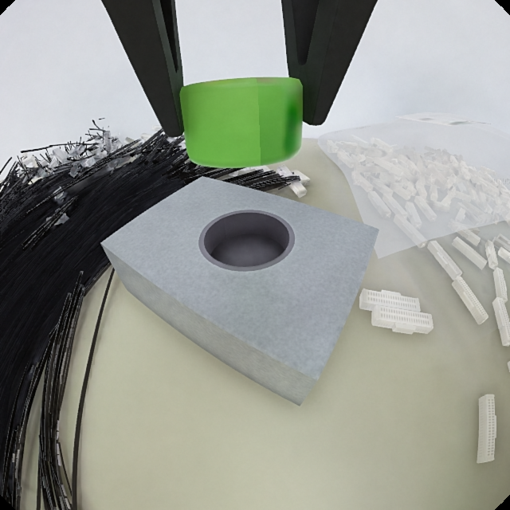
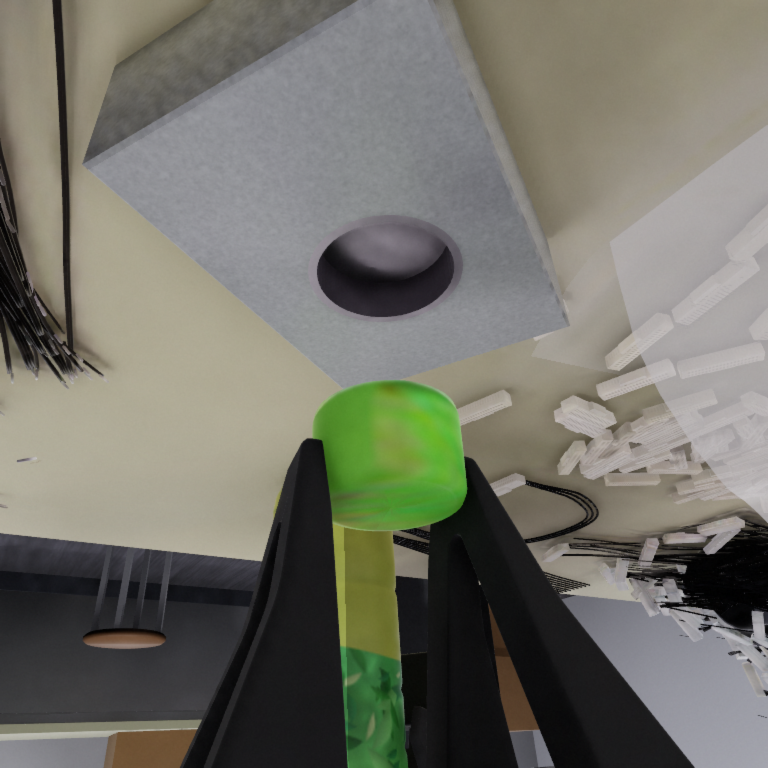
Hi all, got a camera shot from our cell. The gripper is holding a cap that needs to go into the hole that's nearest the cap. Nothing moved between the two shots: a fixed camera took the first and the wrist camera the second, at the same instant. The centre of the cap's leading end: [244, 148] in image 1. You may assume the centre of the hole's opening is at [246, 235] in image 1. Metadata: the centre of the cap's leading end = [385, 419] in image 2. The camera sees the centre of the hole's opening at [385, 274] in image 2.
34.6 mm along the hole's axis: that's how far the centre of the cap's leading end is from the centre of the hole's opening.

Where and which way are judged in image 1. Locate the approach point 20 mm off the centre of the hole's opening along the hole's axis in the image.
[243, 186]

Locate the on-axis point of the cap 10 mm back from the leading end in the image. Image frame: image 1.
[242, 112]

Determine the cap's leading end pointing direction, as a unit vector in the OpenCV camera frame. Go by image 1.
[0.04, 0.75, 0.66]

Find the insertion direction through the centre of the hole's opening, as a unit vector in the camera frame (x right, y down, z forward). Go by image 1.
[0.03, 0.73, 0.68]

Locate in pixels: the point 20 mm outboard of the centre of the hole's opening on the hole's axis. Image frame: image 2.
[390, 345]

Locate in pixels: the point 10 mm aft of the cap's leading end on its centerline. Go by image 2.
[388, 463]

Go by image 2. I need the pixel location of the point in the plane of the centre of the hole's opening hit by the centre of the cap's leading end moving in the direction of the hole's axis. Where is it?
[378, 291]

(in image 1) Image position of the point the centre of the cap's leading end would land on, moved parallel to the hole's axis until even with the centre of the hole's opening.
[250, 246]

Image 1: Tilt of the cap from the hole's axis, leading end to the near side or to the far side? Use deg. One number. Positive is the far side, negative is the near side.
-1.8

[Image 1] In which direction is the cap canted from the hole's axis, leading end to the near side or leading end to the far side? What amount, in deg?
1.8° to the near side

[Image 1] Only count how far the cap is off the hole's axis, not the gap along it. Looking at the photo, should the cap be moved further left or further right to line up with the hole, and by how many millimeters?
Further left, 1 mm

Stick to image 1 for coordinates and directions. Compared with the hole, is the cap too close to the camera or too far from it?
Too close

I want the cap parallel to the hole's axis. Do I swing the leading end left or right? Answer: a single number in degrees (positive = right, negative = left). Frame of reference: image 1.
-0.6

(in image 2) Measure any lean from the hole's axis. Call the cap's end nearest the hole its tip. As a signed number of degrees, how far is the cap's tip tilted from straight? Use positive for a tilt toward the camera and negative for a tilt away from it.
-1.9°

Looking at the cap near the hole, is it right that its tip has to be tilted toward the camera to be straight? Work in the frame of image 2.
Yes
